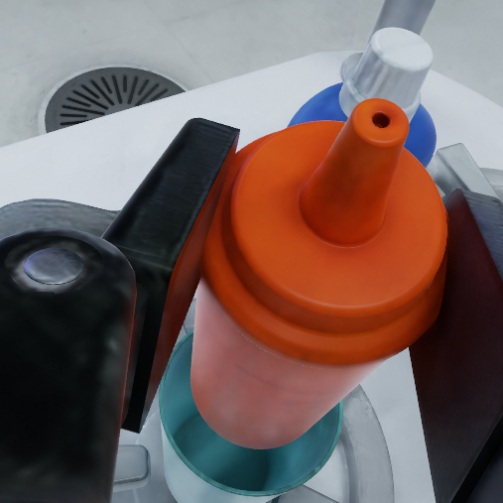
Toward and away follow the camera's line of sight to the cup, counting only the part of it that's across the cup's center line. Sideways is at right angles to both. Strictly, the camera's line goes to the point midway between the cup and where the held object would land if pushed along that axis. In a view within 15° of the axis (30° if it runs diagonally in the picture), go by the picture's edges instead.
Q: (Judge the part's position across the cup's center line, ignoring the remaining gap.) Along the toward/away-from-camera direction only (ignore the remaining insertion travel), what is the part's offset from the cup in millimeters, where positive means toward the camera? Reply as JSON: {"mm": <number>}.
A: {"mm": -2.8}
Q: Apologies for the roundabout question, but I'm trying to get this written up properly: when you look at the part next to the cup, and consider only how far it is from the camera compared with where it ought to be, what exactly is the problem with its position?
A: It's too far from the camera
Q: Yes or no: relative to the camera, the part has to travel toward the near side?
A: Yes
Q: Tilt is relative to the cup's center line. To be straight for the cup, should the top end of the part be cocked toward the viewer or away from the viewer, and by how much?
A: Away from the viewer, 9.9°
